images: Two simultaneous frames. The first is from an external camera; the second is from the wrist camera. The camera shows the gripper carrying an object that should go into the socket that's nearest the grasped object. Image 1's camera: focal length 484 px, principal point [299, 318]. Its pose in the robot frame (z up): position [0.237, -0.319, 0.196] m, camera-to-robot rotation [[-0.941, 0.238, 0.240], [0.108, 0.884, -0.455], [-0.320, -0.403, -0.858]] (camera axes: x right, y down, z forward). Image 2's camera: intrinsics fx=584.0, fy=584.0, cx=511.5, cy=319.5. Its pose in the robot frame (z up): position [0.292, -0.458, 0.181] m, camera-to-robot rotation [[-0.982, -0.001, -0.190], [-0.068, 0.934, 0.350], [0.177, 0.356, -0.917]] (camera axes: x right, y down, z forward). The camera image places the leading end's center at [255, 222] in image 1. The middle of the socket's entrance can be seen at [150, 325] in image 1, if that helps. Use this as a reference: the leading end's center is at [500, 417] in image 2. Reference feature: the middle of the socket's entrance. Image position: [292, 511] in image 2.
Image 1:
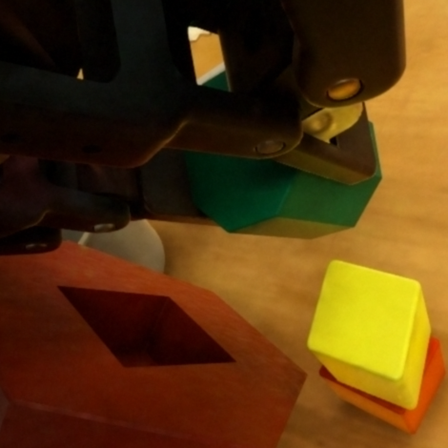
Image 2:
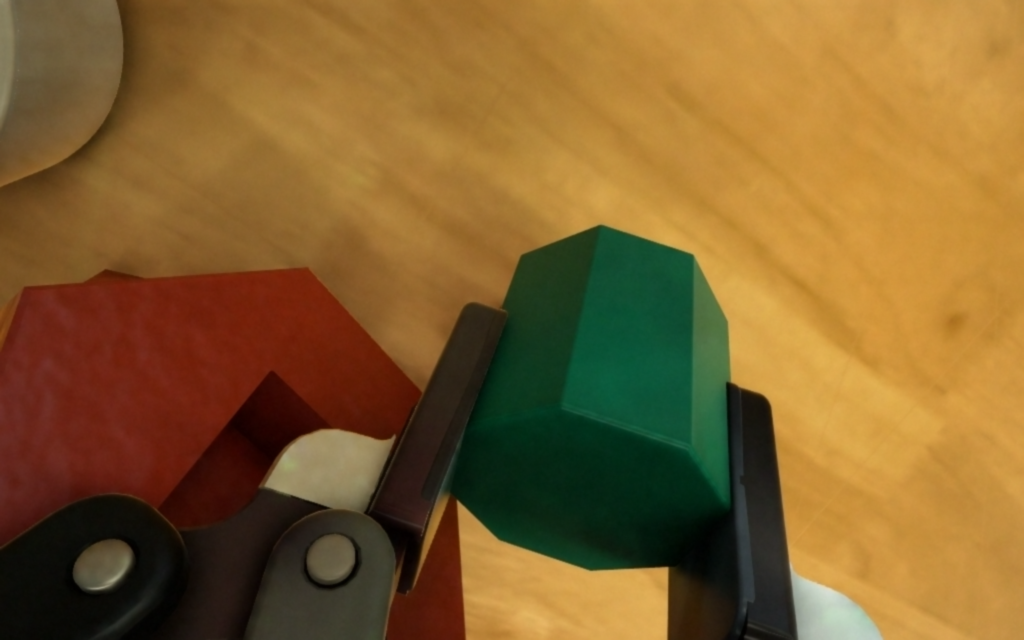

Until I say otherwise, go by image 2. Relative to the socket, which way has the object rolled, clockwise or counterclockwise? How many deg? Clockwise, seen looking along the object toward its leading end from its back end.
counterclockwise, 5°
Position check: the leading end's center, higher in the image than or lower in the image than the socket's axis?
higher
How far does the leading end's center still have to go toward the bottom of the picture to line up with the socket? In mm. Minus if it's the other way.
3.1
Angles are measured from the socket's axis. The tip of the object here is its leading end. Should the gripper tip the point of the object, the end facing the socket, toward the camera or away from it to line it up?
Toward the camera
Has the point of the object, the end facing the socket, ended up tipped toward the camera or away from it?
Away from it
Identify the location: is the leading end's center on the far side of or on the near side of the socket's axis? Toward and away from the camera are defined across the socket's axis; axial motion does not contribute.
far side
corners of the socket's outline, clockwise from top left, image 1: [55, 285], [168, 296], [237, 362], [124, 367]
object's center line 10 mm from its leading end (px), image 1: [271, 190]
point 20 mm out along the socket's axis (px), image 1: [177, 264]
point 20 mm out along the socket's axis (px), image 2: [367, 484]
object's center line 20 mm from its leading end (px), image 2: [604, 395]
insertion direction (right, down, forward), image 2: [-0.80, 0.37, 0.47]
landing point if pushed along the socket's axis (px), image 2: [348, 473]
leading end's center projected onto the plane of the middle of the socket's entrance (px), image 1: [200, 338]
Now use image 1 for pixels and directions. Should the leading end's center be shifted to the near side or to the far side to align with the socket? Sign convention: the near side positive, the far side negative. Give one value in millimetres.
5.3
